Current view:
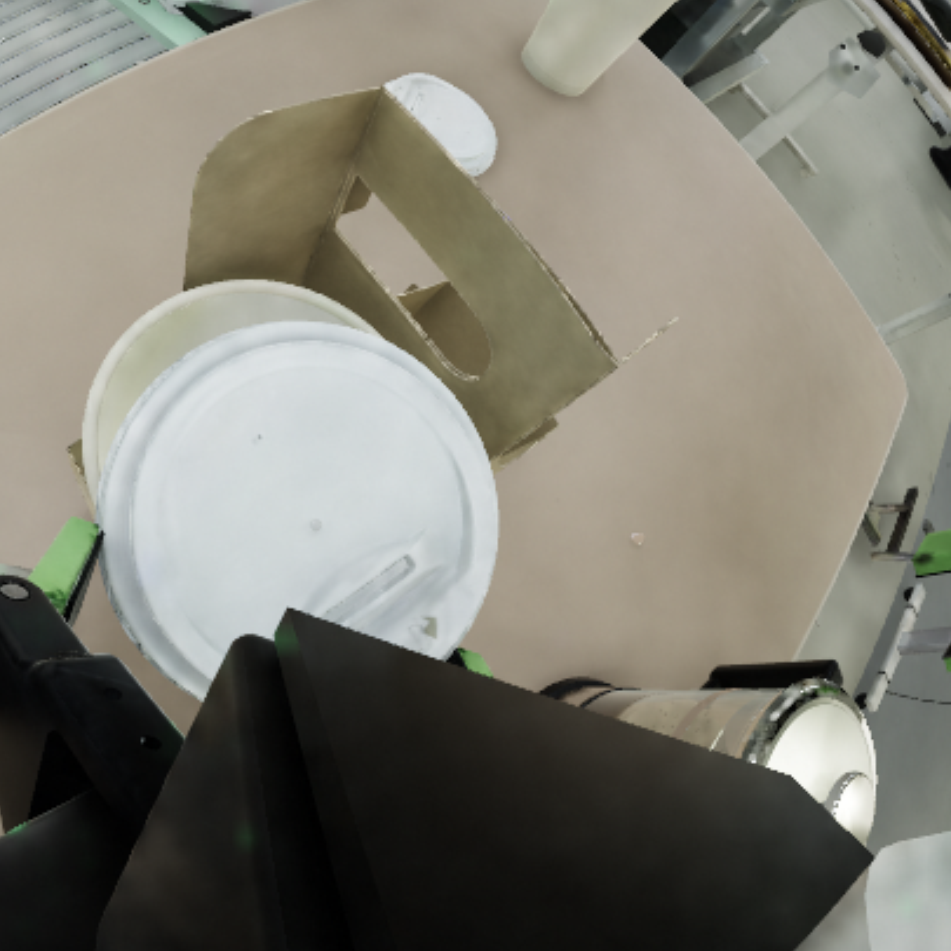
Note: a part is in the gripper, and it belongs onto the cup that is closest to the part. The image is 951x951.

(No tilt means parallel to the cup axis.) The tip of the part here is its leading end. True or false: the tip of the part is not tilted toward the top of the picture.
False
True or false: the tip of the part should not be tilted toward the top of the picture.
True
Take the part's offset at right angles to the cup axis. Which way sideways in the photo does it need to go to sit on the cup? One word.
left
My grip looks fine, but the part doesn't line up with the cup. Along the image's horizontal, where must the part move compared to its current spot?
To the left of it.
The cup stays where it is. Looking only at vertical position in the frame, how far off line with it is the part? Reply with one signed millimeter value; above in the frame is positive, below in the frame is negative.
-23.9 mm
